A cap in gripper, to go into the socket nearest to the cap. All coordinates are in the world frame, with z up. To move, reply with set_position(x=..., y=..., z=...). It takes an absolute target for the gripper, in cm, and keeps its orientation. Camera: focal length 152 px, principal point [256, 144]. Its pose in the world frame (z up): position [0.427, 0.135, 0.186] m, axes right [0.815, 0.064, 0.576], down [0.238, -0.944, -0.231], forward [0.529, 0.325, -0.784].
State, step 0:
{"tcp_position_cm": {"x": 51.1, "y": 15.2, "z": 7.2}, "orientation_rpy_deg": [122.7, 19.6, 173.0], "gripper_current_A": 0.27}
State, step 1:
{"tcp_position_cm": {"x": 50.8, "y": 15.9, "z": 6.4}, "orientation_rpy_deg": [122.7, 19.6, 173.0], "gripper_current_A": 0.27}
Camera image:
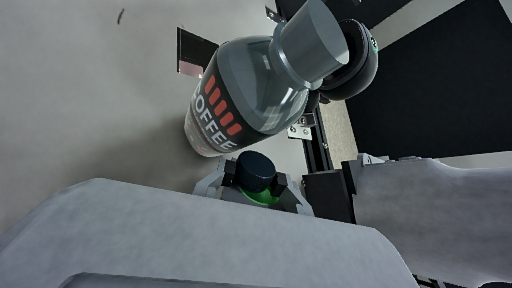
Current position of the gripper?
{"x": 50.8, "y": 15.9, "z": 6.4}
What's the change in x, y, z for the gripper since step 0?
{"x": -0.3, "y": 0.7, "z": -0.8}
